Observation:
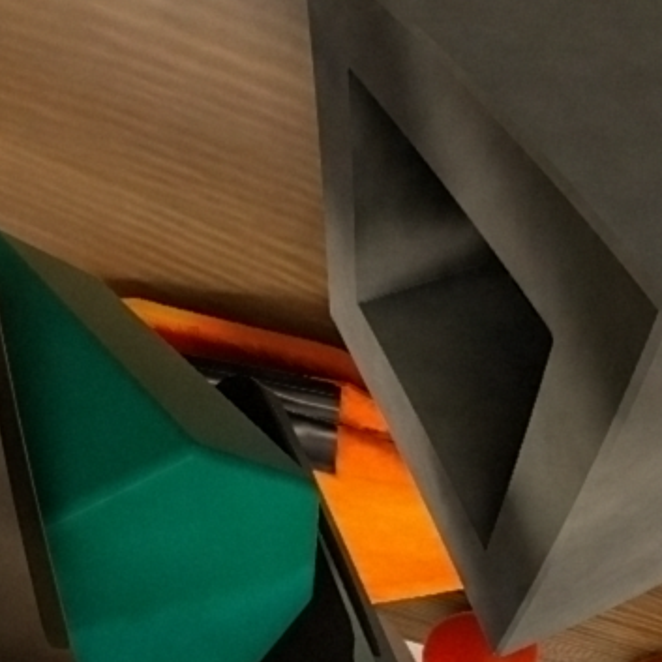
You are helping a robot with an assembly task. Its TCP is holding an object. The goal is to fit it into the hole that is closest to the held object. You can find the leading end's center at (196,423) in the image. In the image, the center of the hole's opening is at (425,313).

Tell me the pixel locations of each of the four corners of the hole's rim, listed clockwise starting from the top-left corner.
(347,65), (554,336), (485,552), (356,301)

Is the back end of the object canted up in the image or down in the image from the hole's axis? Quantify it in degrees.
7.2° down

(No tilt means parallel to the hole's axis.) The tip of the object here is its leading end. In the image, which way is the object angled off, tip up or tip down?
Tip up

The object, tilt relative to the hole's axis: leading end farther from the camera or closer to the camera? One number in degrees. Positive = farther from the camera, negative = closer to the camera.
+20.4

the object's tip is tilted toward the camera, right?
no

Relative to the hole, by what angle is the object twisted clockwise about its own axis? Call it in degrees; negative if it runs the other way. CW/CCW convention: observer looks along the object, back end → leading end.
-10.4

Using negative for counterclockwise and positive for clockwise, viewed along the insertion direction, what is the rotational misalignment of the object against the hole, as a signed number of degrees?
-10.4°

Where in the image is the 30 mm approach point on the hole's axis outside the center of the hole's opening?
(154,399)

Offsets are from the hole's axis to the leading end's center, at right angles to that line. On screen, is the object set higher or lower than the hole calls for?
lower

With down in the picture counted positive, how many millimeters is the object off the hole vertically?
3.6 mm

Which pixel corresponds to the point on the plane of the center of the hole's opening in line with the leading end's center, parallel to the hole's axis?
(437,345)

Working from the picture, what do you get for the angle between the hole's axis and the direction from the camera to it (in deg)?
71.2

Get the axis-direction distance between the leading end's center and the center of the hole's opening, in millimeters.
26.6

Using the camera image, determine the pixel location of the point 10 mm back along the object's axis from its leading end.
(109,464)
